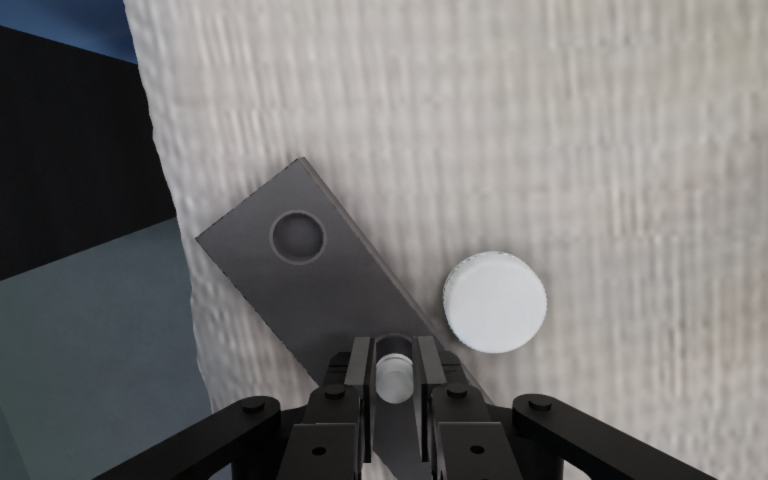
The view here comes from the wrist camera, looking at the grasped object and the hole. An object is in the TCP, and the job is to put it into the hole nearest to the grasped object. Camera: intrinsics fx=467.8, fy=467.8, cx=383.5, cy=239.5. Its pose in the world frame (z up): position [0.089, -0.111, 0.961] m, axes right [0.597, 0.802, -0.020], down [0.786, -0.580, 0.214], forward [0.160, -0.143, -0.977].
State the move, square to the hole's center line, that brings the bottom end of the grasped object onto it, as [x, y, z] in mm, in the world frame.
[2.0, -2.0, 0.0]

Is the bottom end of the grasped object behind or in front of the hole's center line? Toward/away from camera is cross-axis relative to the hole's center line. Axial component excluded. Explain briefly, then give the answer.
Leading end at (395, 371), hole at (393, 358)
Gap along the axis ≈ 15.9 mm
Pushed straight in, it lands at (394, 351)
Its miss has a component of 6.7 px toward the viewer
Scale that way ≈ 2.42 px/mm
Offset = 6.7 / 2.42 = 2.8 mm
Answer: in front

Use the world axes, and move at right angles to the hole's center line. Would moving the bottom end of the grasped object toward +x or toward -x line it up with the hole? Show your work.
Move to the right ≈ -0.4 mm, along [0.59, 0.81, 0.00]
Move away from the viewer ≈ 2.8 mm, along [0.81, -0.59, 0.00]
x: -0.4 × 0.59 + 2.8 × 0.81 = 2.0 mm
Answer: +x

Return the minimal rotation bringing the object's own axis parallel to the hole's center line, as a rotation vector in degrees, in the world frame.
[0, 0, 0]

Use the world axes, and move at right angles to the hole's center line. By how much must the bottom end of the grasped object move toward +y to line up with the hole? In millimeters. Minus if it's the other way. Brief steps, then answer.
Move to the right ≈ -0.4 mm, along [0.59, 0.81, 0.00]
Move away from the viewer ≈ 2.8 mm, along [0.81, -0.59, 0.00]
y: -0.4 × 0.81 + 2.8 × -0.59 = -2.0 mm
Answer: -2.0
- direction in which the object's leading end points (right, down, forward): [0.02, -0.22, 0.97]
